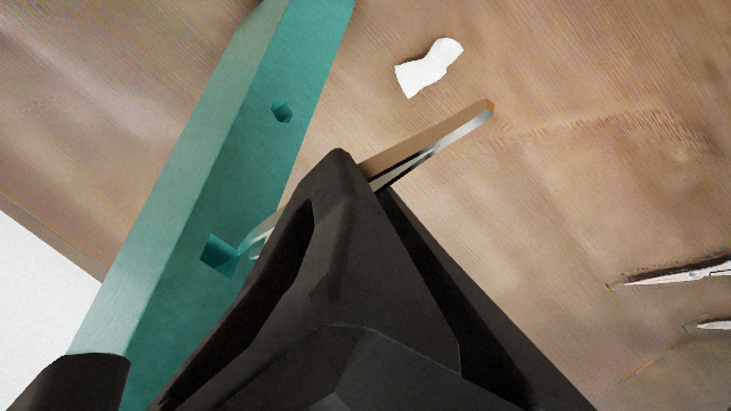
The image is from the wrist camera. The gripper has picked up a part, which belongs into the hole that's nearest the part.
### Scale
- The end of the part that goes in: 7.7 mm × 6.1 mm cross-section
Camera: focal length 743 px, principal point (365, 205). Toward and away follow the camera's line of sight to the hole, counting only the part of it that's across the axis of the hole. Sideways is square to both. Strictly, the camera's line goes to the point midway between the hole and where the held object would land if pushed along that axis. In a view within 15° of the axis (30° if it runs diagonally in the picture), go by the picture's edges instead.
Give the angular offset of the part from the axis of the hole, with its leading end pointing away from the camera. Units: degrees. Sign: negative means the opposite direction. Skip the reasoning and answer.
2
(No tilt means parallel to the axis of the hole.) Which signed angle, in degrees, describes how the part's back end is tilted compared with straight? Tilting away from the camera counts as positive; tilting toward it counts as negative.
-2°
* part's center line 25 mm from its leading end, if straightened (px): (306, 219)
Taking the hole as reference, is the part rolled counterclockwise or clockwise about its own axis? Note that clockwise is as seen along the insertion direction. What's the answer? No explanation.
counterclockwise
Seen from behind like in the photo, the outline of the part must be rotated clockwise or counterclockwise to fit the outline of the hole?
clockwise
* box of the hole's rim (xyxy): [199, 233, 241, 280]
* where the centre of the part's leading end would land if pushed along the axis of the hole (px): (224, 263)
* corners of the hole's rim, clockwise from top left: (211, 233), (241, 253), (231, 280), (199, 259)
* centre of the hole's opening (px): (221, 256)
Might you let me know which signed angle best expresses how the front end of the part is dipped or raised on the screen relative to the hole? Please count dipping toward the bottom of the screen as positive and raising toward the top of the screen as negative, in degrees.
+2°
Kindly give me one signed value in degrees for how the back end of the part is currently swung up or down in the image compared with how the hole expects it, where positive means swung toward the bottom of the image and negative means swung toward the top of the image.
-2°
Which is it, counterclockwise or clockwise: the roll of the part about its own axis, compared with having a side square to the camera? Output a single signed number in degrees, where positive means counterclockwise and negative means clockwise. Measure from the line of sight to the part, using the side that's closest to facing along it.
36
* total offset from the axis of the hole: 0.2 cm
